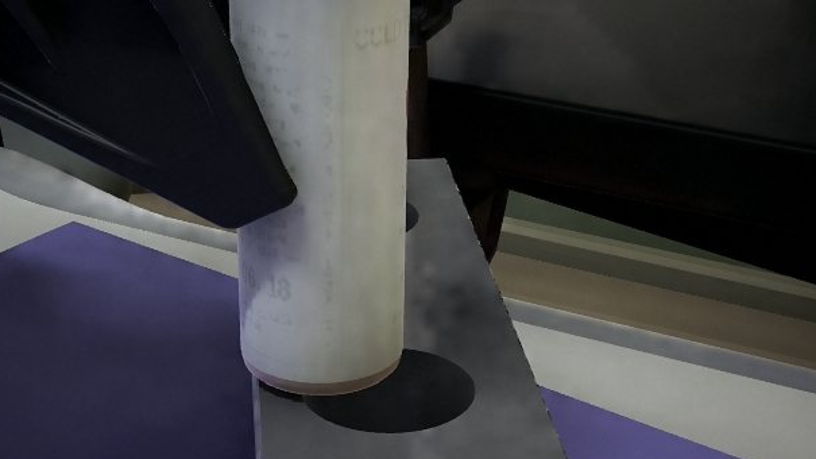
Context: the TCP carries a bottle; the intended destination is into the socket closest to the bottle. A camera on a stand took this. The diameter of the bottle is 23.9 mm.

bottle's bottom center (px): [322, 361]
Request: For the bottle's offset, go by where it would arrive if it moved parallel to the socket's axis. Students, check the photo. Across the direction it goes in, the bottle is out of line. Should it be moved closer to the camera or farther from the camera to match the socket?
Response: Closer
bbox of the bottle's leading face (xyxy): [243, 325, 400, 400]
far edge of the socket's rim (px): [386, 347]
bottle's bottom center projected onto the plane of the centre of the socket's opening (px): [322, 365]
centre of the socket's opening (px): [388, 388]
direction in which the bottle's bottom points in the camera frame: [0.00, 0.90, 0.43]
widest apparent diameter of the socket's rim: 174 px
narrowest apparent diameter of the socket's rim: 85 px
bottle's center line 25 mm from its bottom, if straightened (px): [319, 204]
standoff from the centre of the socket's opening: 1 mm
